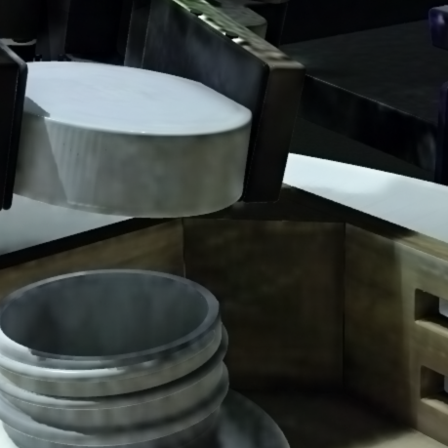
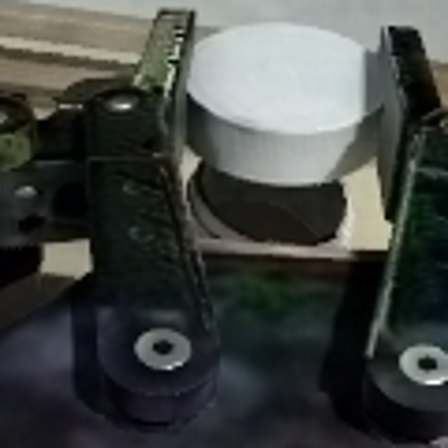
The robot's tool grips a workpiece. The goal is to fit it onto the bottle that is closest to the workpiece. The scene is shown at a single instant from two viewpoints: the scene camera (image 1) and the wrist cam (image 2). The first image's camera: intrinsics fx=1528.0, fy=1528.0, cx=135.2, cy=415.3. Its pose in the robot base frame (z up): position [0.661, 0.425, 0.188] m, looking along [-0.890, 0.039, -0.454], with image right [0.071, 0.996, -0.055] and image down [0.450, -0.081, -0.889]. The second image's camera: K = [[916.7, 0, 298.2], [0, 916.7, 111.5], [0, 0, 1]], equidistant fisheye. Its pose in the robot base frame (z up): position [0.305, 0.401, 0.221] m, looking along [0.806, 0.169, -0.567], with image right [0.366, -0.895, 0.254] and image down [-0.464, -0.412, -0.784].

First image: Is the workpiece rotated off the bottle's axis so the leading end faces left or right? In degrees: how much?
10° left
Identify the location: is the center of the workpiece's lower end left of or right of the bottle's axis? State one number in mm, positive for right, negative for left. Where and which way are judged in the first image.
1.7
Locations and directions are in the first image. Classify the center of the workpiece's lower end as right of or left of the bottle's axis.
right
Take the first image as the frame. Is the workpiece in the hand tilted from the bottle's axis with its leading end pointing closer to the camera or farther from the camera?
closer
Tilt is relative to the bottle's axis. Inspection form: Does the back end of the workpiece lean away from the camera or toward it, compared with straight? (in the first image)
The back end leans 2° away from the camera.
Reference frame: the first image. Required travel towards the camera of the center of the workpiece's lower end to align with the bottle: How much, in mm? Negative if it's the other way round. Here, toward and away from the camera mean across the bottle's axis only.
5.2
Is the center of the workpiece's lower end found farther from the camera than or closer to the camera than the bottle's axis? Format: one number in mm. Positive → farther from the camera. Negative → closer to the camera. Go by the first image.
5.2
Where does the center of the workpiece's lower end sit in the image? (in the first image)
(106, 173)
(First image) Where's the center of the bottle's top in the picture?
(104, 312)
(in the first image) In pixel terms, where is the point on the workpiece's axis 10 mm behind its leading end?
(114, 106)
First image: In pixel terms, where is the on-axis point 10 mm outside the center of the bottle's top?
(100, 249)
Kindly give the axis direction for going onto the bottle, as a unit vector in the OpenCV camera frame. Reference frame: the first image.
[0.05, 0.89, 0.45]
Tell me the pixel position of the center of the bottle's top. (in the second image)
(275, 188)
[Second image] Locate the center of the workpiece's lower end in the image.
(281, 123)
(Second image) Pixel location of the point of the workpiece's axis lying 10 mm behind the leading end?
(284, 79)
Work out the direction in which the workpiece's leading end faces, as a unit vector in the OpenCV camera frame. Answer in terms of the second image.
[-0.08, 0.84, 0.54]
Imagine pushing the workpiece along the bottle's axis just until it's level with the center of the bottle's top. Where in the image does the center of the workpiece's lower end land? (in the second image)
(258, 197)
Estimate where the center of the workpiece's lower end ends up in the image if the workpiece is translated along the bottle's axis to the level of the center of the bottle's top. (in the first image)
(115, 298)
